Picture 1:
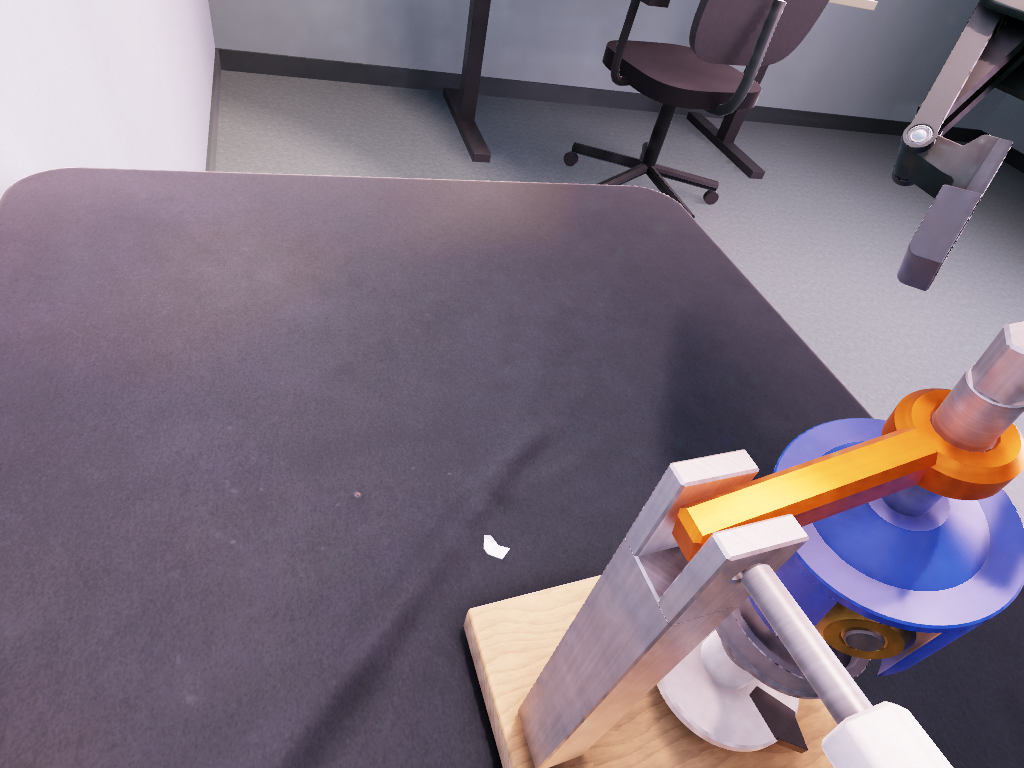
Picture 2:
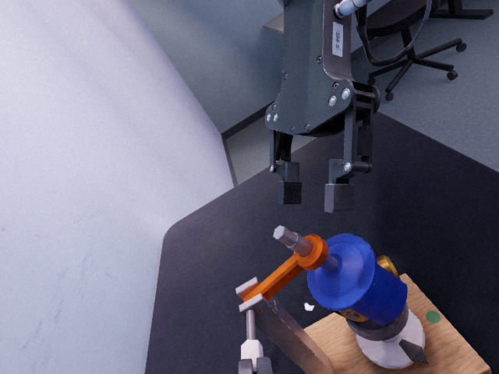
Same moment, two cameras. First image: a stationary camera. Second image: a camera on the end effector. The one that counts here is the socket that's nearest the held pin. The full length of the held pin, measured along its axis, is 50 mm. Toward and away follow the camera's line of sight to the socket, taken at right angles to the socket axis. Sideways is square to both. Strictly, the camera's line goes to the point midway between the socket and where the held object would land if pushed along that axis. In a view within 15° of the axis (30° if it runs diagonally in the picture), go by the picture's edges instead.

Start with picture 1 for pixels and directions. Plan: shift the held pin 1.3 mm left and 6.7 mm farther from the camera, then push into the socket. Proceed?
Not yet. Tilt the held pin's back end 3 deg left and 11 deg farther from the camera, pivoting on its leading end. Then make that move, and guide it straight in.
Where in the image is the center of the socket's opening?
(746, 573)
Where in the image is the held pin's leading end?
(753, 570)
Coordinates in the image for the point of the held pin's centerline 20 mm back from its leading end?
(824, 672)
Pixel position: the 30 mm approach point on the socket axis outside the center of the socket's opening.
(847, 737)
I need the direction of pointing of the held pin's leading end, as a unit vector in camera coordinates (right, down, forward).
[-0.27, -0.58, 0.77]
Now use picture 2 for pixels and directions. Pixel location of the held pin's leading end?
(250, 312)
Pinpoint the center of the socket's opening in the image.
(257, 311)
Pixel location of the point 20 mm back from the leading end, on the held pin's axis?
(251, 335)
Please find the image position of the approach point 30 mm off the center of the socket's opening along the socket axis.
(267, 350)
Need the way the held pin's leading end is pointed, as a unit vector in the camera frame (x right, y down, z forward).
[-0.03, -0.39, 0.92]
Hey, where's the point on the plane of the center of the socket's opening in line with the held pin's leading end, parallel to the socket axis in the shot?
(249, 310)
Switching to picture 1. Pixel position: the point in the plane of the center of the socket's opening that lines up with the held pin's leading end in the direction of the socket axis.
(747, 562)
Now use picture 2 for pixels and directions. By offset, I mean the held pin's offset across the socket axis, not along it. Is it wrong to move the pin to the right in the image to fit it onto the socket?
No
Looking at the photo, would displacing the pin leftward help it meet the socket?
No
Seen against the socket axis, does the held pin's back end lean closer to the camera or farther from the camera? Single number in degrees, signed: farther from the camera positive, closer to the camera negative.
-8
